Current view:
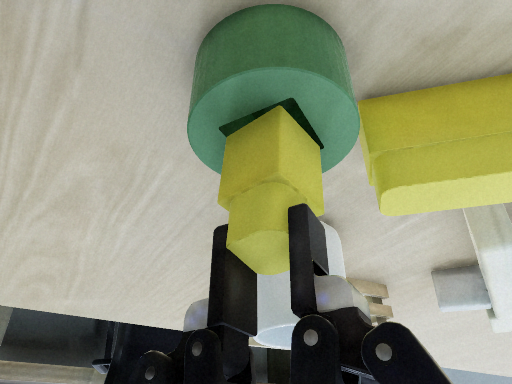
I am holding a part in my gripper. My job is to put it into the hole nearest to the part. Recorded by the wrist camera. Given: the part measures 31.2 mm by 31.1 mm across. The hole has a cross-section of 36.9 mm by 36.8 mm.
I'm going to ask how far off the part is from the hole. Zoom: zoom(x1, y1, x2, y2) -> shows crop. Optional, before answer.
zoom(170, 10, 470, 310)
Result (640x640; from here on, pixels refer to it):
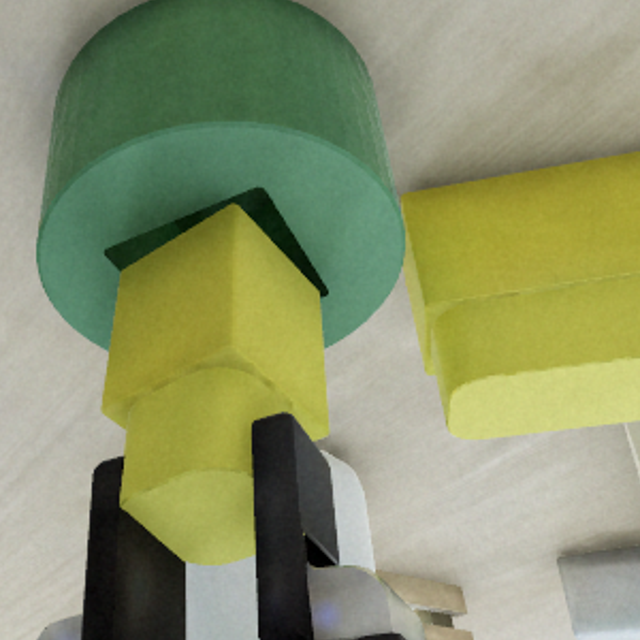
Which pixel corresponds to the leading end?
[220, 282]
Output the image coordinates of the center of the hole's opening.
[219, 273]
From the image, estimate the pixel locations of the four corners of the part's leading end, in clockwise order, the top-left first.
[118, 271], [234, 200], [321, 293], [208, 350]
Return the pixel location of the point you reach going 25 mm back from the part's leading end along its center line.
[217, 371]
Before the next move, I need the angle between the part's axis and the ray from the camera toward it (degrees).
43°
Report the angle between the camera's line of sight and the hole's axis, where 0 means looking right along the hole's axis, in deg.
48°
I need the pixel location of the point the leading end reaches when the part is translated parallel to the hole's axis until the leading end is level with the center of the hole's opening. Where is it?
[220, 275]
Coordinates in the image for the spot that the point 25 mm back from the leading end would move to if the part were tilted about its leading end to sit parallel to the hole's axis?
[224, 378]
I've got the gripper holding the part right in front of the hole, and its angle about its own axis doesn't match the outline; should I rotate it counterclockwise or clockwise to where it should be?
Rotate it 11° clockwise.
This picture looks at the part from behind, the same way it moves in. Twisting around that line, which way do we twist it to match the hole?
Clockwise.
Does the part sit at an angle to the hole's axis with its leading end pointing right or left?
Right
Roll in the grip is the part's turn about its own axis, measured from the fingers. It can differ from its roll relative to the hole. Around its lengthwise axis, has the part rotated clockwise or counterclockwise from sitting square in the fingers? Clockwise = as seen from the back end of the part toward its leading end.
Counterclockwise
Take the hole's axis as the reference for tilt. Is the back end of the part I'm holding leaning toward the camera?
Yes.
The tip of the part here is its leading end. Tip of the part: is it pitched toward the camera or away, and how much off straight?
Away, 6°
